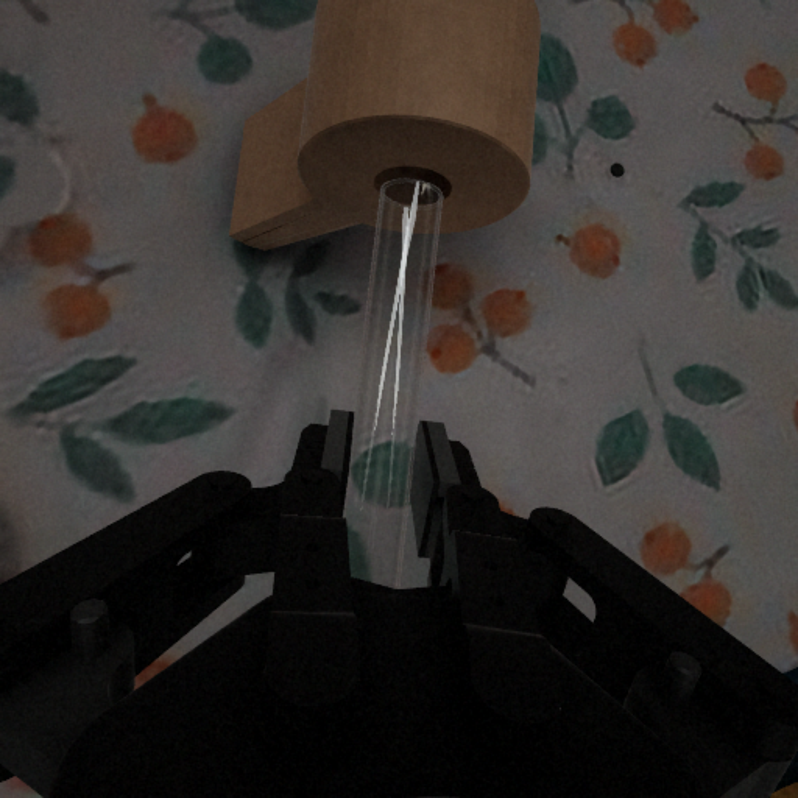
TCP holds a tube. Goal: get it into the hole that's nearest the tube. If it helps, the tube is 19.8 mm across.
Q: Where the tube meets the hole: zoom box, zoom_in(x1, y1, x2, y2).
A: zoom_in(280, 100, 570, 390)
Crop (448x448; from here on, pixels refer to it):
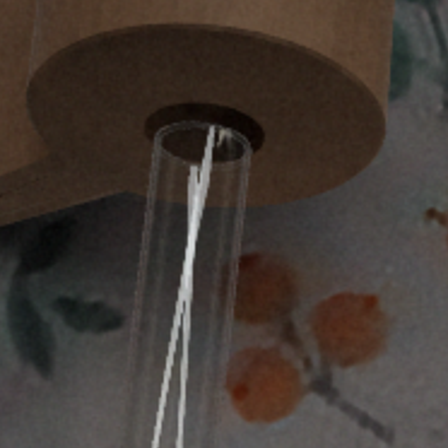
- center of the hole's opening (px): (204, 134)
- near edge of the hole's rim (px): (207, 103)
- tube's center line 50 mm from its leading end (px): (174, 388)
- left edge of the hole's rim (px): (143, 128)
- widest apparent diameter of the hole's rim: 121 px
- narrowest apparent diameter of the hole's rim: 59 px
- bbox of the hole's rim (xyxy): [143, 102, 264, 162]
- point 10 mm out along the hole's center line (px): (199, 182)
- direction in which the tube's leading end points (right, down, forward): [0.11, -0.99, 0.11]
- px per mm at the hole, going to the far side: 2.4
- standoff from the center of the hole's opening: 1 mm
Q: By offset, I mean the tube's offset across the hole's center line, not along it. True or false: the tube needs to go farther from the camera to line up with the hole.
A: False
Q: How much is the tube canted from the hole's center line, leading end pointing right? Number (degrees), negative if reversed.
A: +1
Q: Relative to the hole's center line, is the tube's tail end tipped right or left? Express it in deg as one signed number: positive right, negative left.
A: -1
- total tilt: 2 degrees
